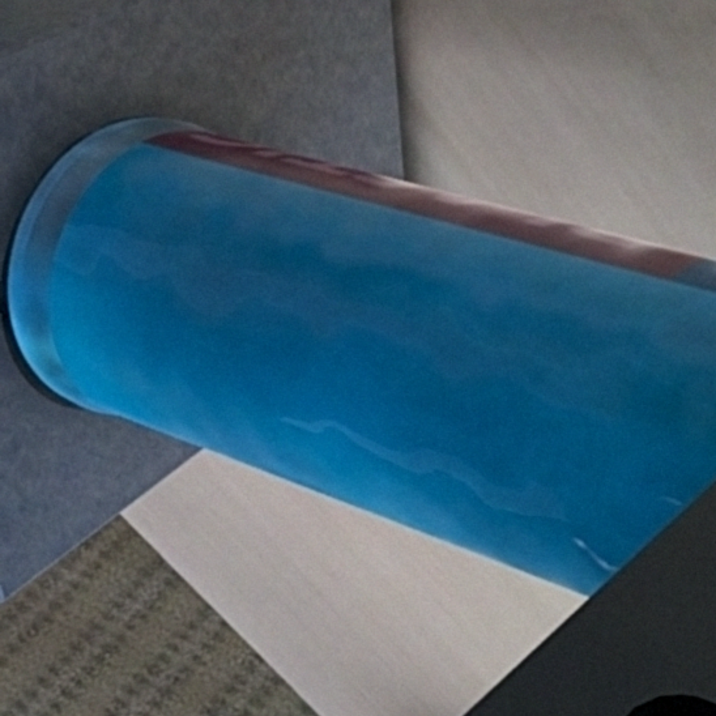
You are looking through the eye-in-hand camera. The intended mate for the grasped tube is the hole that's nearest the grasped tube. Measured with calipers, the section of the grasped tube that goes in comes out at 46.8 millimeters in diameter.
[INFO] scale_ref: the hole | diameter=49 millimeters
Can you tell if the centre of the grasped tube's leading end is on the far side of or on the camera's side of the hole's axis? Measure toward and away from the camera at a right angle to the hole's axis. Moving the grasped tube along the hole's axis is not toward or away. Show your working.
Leading end at (133, 262), hole at (126, 265)
Gap along the axis ≈ 6.6 mm
Pushed straight in, it lands at (101, 252)
Its miss has a component of 27.6 px towards the camera
Scale that way ≈ 4.51 px/mm
Offset = 27.6 / 4.51 = 6.1 mm
=> Camera's side
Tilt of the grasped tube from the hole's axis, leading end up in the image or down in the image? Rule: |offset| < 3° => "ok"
ok
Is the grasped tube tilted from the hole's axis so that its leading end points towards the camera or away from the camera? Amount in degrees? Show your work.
Leading end at (133, 262)
50 mm back along its center line: (378, 340)
If it were straight, that would be at (395, 349)
The difference has a component of 17.2 px towards the camera
At about 3.76 px/mm, that's 17.2 / 3.76 = 4.6 mm
Its back end leans asin(4.6 / 50) = 5° that way, so its leading end points away from the camera
=> Away, 5°
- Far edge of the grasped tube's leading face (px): (232, 295)
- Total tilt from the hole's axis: 5°
